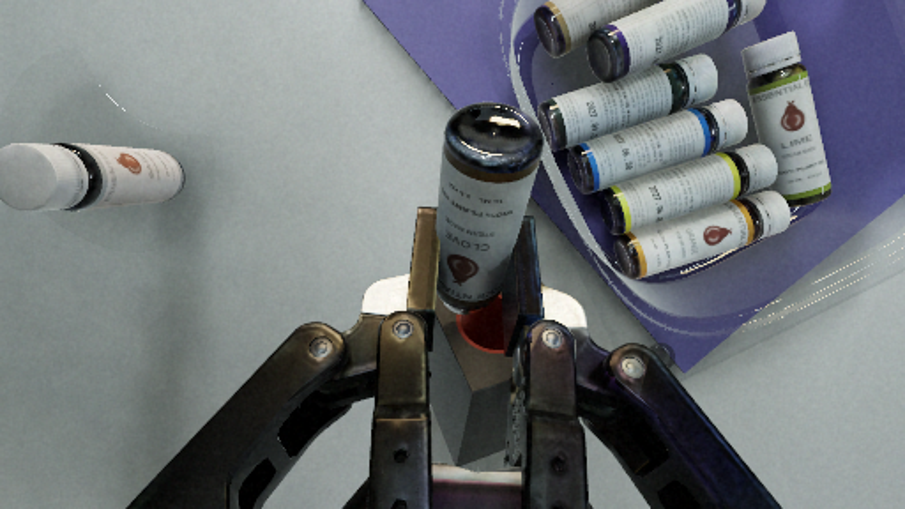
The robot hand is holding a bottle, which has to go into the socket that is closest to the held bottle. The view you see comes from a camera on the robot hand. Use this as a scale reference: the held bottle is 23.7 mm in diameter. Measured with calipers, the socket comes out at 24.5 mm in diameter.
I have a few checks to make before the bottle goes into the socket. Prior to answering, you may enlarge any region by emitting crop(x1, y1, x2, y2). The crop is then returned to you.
crop(260, 10, 700, 450)
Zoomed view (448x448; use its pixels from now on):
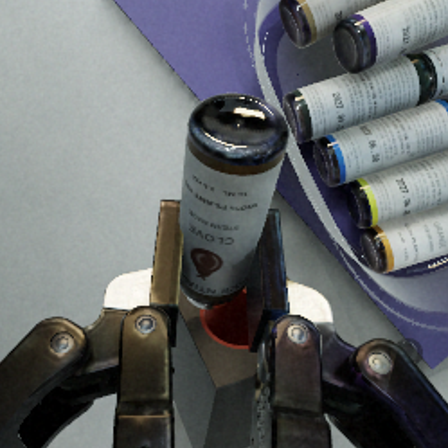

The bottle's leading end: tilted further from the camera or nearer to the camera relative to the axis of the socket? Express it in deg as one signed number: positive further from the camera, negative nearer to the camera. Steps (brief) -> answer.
Leading end at (208, 289)
50 mm back along its center line: (228, 183)
If it were straight, that would be at (227, 166)
The difference has a component of 14.3 px nearer to the camera
At about 2.23 px/mm, that's 14.3 / 2.23 = 6.4 mm
Its back end leans asin(6.4 / 50) = 7° that way, so its leading end points further from the camera
=> +7

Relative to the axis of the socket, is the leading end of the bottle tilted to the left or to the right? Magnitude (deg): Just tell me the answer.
left, 1 degree

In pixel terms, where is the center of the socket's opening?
(238, 316)

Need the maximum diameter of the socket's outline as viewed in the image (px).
69 px

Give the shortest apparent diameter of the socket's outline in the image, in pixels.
53 px

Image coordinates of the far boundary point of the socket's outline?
(242, 291)

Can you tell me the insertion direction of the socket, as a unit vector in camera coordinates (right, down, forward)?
[-0.08, 0.71, 0.70]

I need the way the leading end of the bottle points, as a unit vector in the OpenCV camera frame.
[-0.08, 0.61, 0.78]

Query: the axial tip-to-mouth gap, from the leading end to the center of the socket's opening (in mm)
13.8 mm

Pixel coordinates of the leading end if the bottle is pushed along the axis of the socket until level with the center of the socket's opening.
(204, 314)
